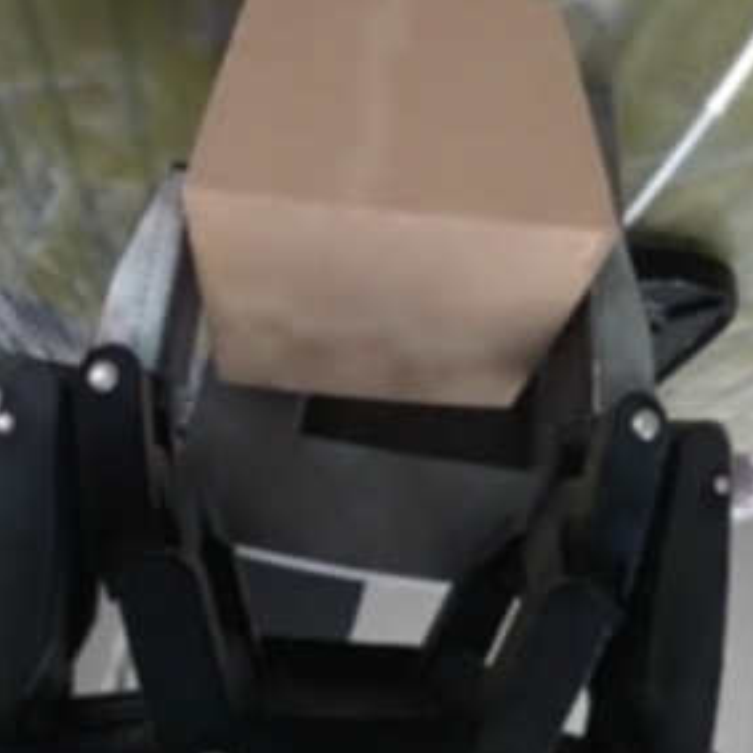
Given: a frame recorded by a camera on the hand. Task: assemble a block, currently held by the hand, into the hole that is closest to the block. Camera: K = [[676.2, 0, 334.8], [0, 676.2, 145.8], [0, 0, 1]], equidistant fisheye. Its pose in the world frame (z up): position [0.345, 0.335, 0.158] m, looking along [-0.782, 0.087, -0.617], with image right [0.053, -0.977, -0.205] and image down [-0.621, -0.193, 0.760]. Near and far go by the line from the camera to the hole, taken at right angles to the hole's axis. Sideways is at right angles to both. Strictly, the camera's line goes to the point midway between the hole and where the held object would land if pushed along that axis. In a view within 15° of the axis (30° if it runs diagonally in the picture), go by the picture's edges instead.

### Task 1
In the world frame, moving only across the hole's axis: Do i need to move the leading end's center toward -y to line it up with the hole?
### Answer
yes

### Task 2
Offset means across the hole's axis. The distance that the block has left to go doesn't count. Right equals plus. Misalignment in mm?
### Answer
-21.3 mm

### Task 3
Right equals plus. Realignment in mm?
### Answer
21.3 mm

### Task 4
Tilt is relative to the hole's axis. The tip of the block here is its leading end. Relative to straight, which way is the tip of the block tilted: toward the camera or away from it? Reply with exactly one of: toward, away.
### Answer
toward

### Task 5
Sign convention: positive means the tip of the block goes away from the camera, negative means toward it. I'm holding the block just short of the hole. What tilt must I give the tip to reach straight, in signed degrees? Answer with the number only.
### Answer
6

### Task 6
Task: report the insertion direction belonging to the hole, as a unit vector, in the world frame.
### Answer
[-1.00, 0.00, 0.00]

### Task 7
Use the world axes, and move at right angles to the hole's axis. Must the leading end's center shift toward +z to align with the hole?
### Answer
yes

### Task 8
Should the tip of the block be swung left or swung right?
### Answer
It should be swung left.

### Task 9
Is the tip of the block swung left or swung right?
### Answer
It's swung right.

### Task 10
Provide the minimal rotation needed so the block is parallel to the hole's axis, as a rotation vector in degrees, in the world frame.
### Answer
[0, -6, -1]

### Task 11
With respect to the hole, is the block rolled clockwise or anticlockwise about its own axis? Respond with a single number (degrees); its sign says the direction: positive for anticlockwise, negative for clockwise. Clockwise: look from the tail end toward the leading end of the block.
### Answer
6

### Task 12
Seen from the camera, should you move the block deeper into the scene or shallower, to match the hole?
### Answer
Shallower
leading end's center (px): [373, 280]
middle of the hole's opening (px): [453, 330]
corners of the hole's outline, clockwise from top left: [345, 197], [581, 241], [575, 475], [290, 431]
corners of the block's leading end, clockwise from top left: [261, 170], [495, 194], [510, 409], [217, 382]
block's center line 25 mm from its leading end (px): [385, 211]
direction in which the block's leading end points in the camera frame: [-0.06, 0.70, 0.71]
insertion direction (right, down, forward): [-0.05, 0.62, 0.78]
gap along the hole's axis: 0.0044 m
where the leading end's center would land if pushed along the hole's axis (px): [371, 288]
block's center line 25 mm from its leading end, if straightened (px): [386, 222]
